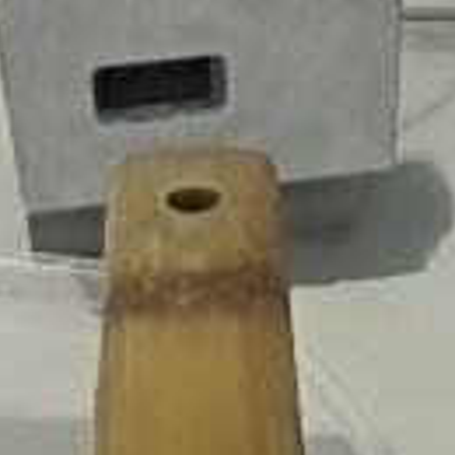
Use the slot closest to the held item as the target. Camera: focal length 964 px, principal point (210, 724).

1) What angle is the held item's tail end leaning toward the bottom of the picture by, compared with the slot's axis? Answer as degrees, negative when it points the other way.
+12
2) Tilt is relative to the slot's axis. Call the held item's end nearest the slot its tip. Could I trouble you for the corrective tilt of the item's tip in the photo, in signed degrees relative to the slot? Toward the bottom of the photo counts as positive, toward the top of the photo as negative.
+12°
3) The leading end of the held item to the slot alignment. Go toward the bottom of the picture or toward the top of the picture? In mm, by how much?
up, 2.2 mm
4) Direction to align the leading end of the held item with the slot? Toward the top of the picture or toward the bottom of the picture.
up
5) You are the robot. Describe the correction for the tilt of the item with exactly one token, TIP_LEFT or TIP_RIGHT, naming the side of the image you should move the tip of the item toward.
TIP_LEFT
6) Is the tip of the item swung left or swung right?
It's swung right.
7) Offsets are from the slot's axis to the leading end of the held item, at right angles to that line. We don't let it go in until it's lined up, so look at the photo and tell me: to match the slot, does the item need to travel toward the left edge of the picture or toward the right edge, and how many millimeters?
Toward the right edge, 3.6 mm
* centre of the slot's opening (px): (160, 91)
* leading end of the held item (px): (192, 168)
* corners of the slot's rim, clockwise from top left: (90, 68), (225, 53), (227, 112), (97, 127)
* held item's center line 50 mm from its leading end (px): (195, 350)
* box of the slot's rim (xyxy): [90, 53, 227, 127]
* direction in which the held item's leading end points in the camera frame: [-0.02, -0.80, 0.60]
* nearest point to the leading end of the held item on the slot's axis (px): (215, 150)
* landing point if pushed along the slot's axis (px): (143, 104)
